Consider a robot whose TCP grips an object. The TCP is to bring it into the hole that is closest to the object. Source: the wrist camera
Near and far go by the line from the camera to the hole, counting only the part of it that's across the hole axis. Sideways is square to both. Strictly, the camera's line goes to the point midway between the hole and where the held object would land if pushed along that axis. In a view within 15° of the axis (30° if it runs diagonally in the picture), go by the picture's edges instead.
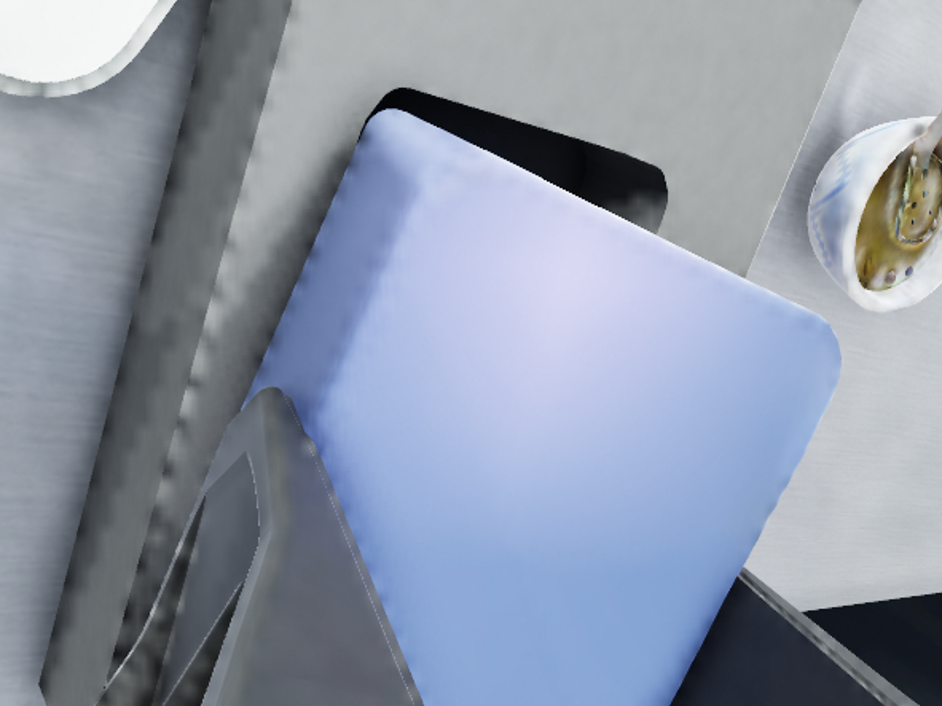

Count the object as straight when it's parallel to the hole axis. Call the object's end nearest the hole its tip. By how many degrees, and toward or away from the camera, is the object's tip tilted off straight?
15.6 degrees, away from the camera.

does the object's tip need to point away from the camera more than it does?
no

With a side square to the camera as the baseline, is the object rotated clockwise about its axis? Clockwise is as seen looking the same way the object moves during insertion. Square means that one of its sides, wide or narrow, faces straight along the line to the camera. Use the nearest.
No

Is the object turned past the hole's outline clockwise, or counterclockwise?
clockwise

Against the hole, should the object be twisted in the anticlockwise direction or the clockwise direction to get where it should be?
anticlockwise

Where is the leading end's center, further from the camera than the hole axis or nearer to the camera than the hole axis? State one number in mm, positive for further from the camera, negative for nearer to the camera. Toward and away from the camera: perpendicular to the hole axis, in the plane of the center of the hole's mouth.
-7

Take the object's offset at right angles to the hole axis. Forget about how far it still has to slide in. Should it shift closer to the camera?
No

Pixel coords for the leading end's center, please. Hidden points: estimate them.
(442, 424)

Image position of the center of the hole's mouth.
(464, 365)

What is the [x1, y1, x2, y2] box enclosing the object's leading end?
[152, 95, 705, 688]

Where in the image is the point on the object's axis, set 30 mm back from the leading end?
(526, 511)

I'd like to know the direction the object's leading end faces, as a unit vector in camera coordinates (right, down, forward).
[-0.34, -0.29, 0.89]

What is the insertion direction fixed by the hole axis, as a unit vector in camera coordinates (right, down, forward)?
[-0.54, -0.41, 0.74]

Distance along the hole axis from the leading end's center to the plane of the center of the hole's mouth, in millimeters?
12 mm

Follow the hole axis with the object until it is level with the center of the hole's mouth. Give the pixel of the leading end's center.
(401, 390)

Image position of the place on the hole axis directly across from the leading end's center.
(507, 396)

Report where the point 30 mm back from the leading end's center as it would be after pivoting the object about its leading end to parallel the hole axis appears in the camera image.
(571, 534)
